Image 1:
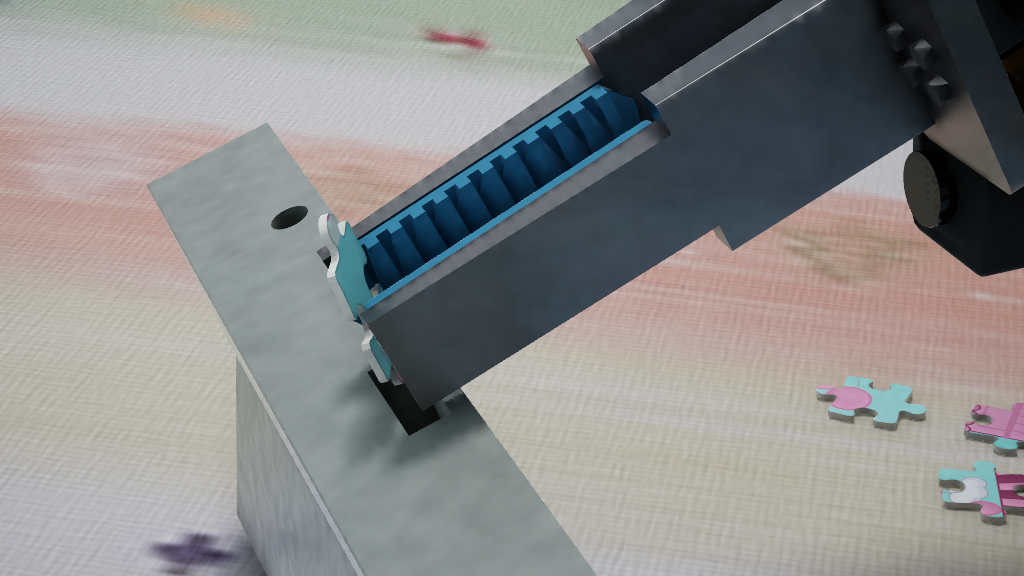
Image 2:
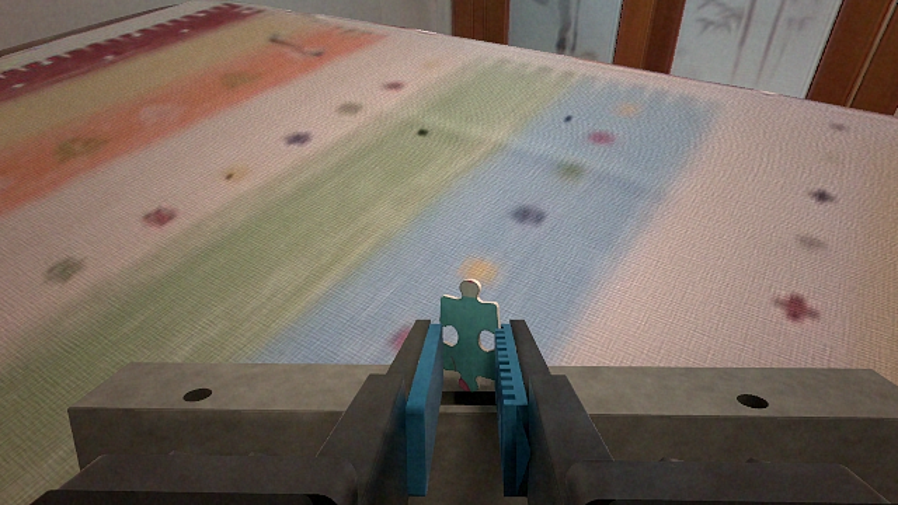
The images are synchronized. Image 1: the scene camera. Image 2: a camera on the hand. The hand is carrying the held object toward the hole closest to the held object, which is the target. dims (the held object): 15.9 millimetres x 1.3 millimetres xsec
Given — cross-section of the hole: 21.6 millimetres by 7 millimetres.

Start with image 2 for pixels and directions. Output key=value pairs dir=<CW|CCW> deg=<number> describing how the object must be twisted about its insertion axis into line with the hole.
dir=CCW deg=24

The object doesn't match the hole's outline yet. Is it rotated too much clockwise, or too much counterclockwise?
It's rotated too much clockwise.

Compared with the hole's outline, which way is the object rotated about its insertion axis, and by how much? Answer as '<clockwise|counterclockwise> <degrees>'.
clockwise 24

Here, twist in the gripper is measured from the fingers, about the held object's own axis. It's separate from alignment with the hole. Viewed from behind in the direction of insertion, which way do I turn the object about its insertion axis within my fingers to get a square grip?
Anticlockwise
